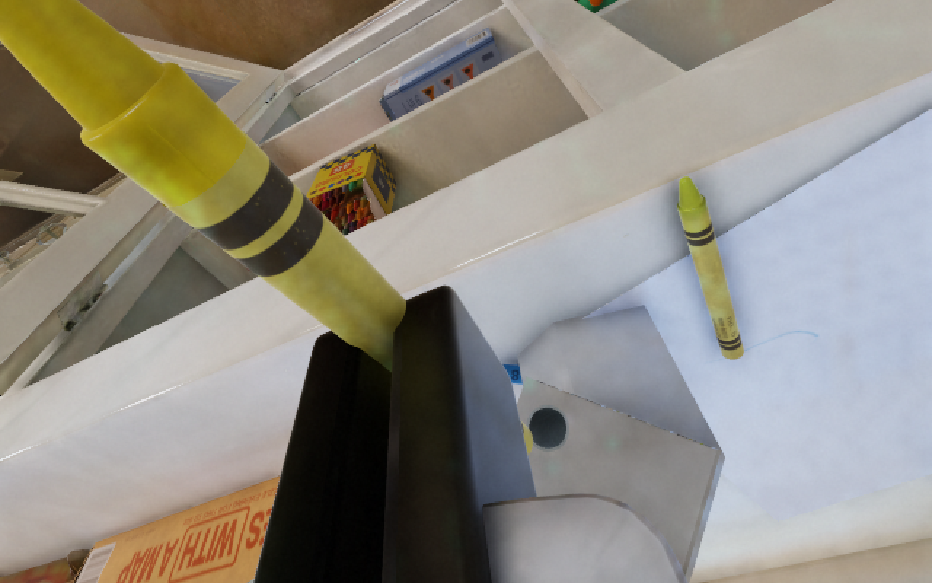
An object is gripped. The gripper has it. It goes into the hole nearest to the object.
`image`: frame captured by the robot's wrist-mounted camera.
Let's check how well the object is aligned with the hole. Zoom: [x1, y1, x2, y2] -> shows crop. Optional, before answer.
[460, 380, 610, 530]
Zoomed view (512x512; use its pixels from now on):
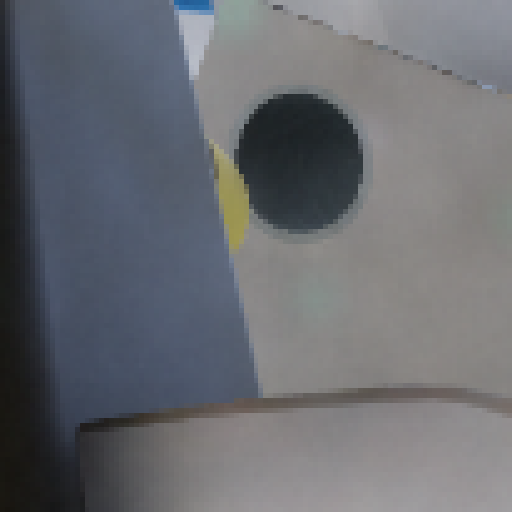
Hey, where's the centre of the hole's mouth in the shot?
(297, 161)
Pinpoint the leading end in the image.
(187, 212)
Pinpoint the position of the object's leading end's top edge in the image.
(201, 146)
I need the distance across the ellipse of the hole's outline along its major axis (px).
140
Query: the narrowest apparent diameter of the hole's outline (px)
127
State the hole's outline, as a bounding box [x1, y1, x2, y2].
[235, 93, 362, 232]
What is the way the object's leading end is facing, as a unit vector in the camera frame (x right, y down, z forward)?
[0.40, 0.53, 0.75]
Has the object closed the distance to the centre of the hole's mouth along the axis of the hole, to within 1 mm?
no
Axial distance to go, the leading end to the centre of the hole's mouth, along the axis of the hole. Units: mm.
15.3 mm
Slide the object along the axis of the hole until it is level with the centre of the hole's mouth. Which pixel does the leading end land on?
(277, 224)
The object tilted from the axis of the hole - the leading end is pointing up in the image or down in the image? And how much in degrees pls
Unclear from this view: somewhere between 5 deg up and 23 deg down. I'd look again from closer, or from another side.
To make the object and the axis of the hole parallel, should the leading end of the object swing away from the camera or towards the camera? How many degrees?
Hard to tell from this view: probably between 21 deg towards and 8 deg away. A closer look or another angle would help.
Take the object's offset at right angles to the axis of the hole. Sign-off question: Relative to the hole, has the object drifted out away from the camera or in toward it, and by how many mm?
Out away from the camera, 0.9 mm
